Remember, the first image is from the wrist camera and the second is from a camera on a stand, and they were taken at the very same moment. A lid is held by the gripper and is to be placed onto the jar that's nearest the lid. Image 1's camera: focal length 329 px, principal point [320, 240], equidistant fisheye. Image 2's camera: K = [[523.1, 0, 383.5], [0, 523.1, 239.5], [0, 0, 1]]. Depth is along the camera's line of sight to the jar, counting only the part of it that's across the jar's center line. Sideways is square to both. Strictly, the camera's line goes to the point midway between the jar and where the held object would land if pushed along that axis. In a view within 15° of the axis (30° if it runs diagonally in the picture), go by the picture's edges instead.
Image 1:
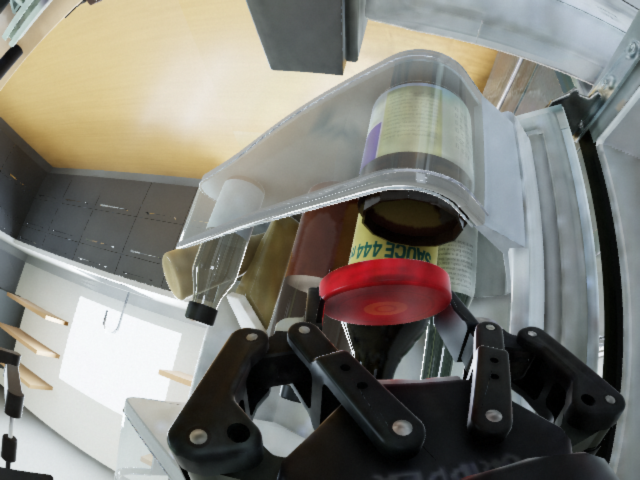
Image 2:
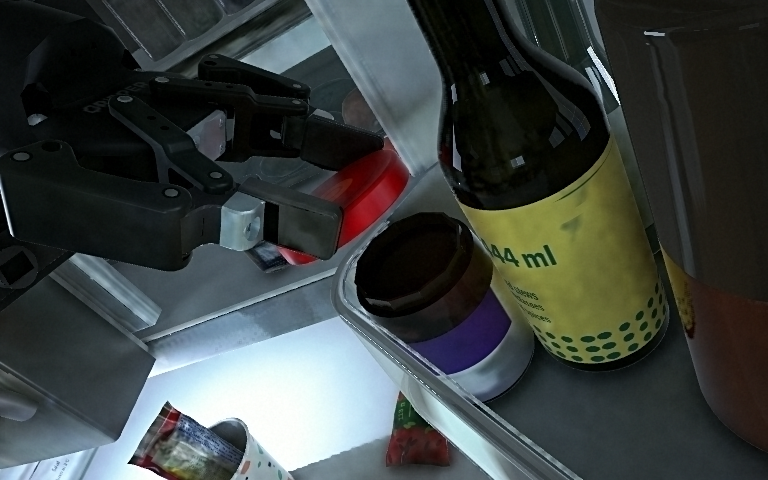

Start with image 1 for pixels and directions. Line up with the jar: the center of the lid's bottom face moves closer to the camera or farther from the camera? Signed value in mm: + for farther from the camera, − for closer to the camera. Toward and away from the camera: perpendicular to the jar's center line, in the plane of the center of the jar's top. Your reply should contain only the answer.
8.5
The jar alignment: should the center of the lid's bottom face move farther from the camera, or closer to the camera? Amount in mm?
8.5 mm farther
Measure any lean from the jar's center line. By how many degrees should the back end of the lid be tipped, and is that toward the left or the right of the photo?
12°, toward the left.
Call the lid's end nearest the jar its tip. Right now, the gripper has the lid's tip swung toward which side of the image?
Left
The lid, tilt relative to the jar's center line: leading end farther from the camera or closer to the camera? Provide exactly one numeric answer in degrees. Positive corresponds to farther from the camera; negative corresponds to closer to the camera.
6
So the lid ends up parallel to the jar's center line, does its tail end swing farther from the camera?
yes
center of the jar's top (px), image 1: [411, 226]
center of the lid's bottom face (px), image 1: [384, 287]
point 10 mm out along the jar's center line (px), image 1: [409, 243]
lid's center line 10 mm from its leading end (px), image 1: [385, 306]
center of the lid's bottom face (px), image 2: [347, 214]
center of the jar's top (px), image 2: [405, 253]
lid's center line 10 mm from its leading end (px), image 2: [333, 196]
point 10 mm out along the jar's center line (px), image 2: [395, 239]
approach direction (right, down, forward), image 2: [0.48, 0.68, 0.55]
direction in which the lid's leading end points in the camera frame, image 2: [0.57, 0.74, 0.35]
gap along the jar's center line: 38.9 mm
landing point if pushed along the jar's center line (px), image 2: [390, 273]
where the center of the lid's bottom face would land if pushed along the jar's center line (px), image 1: [395, 217]
